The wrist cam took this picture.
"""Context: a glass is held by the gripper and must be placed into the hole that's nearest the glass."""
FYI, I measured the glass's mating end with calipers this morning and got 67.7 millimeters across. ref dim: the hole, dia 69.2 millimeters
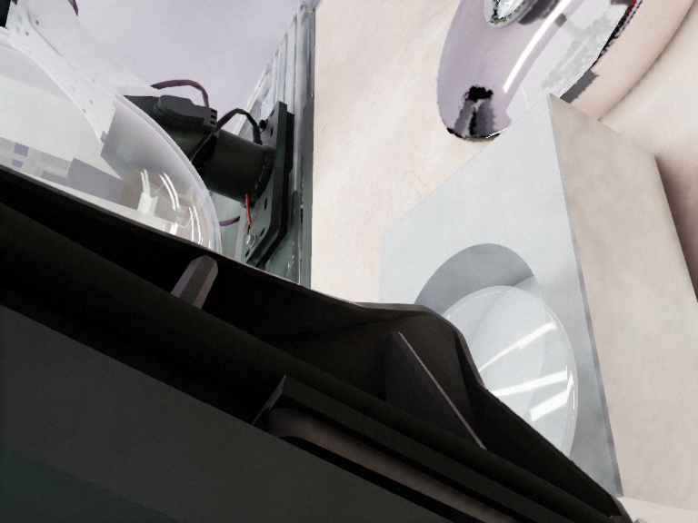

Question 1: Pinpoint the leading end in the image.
(470, 414)
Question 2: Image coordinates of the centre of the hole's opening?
(458, 350)
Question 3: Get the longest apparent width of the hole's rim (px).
231 px
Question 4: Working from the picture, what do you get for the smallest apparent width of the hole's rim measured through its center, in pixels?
143 px
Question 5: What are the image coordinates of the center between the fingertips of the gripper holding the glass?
(379, 334)
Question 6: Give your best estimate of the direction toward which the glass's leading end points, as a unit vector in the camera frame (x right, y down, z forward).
[0.85, 0.38, 0.36]
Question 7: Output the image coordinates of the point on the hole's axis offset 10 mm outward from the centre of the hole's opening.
(431, 342)
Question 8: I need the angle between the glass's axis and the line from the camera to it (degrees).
52.3°
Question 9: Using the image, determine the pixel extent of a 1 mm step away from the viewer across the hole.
2.0
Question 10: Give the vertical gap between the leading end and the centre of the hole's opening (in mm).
12 mm
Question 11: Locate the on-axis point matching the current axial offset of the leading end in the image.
(427, 341)
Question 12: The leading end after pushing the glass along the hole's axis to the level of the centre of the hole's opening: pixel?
(504, 423)
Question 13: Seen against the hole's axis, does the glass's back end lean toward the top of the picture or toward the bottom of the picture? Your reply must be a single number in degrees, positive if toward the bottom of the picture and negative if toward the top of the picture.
-4.5
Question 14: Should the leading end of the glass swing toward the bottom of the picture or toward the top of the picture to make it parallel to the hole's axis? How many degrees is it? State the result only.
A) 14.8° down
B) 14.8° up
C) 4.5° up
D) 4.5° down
C
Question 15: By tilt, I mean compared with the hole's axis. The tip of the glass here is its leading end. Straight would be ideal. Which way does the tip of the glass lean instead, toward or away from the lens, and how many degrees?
Toward the lens, 1.6°
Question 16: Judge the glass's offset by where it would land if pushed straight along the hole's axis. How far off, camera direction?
26 mm too close to the camera.
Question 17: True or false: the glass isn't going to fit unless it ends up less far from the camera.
False
